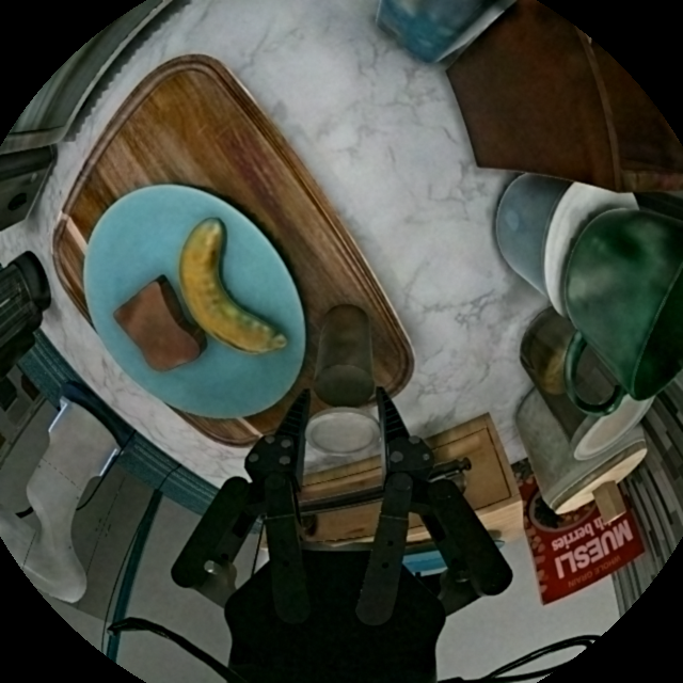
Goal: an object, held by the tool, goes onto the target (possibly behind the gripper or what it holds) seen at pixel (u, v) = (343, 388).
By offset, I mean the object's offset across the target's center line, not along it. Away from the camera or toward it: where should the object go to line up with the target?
Toward it
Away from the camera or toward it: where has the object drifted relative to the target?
Away from it
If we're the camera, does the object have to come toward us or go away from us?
toward us
